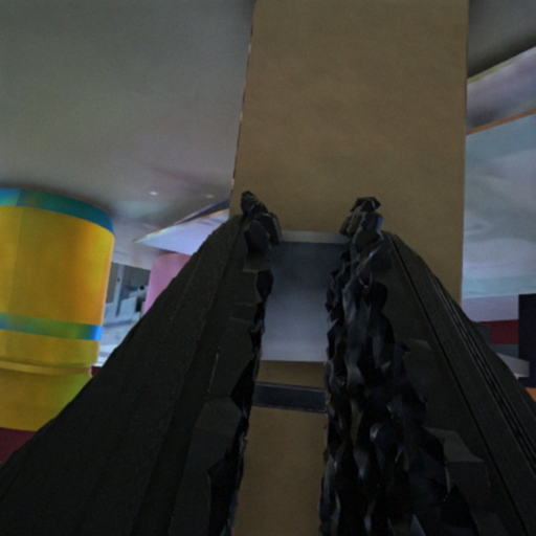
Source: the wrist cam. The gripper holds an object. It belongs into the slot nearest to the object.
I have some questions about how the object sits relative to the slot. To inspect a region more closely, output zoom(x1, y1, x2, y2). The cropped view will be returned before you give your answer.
zoom(150, 170, 460, 480)
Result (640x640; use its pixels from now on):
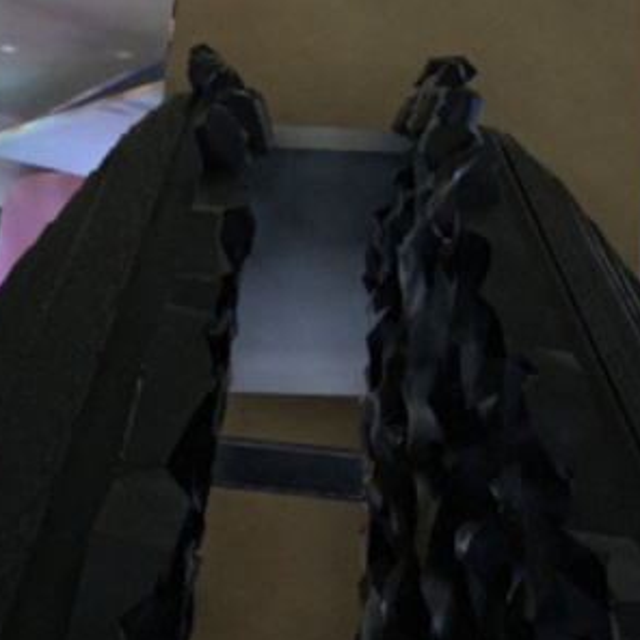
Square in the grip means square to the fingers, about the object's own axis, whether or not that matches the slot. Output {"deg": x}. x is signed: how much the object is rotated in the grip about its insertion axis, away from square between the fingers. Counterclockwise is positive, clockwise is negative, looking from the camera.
{"deg": 6}
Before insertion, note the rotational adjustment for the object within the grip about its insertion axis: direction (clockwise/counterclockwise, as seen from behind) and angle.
Clockwise, 6°
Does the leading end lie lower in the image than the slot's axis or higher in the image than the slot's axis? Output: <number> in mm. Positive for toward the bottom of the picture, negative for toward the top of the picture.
-6
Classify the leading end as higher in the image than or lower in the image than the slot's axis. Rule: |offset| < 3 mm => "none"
Higher
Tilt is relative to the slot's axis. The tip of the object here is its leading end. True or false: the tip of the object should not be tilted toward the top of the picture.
False
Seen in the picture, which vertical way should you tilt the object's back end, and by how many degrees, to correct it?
Down, 19°
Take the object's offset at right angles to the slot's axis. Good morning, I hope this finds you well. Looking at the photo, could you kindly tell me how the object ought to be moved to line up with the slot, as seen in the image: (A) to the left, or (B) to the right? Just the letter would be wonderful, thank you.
B
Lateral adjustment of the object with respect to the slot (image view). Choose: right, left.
Right
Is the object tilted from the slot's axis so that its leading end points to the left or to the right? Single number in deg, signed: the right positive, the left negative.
-4
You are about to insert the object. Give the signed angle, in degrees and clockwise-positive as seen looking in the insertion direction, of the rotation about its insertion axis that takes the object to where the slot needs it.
+5°
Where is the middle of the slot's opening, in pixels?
(289, 468)
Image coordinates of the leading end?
(279, 385)
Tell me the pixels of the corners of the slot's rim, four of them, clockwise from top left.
(205, 438), (378, 456), (374, 499), (201, 481)
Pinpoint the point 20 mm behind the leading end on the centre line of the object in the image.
(309, 248)
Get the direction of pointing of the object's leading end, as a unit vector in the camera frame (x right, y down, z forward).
[-0.06, 0.53, 0.85]
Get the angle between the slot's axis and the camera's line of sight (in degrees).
2
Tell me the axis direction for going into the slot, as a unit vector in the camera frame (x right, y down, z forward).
[0.00, 0.23, 0.97]
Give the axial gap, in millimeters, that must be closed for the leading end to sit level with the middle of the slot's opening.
Can't tell exactly when looking along the axis: about 10 to 21 mm. A look from the side would settle it.
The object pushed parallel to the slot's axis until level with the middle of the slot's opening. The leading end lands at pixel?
(274, 399)
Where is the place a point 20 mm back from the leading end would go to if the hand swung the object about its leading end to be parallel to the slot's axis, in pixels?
(290, 358)
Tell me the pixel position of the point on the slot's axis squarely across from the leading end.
(297, 467)
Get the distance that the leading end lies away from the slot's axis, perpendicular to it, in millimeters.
6
